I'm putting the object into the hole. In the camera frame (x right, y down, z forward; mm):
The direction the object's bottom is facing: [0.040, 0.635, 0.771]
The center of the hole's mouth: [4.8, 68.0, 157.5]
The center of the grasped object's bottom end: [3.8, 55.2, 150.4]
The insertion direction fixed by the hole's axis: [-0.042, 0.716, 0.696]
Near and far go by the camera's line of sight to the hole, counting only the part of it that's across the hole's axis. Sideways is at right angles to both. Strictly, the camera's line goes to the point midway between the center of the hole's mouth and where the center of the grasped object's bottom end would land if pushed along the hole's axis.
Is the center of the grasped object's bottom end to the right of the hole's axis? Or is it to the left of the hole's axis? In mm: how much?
left, 2.2 mm

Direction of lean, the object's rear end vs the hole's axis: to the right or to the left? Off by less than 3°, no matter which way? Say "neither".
left

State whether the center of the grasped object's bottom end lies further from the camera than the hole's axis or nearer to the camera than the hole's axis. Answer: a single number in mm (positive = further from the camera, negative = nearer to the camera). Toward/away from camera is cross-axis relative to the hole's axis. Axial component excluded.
+3.6

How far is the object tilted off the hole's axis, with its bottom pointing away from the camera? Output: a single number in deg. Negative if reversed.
+7
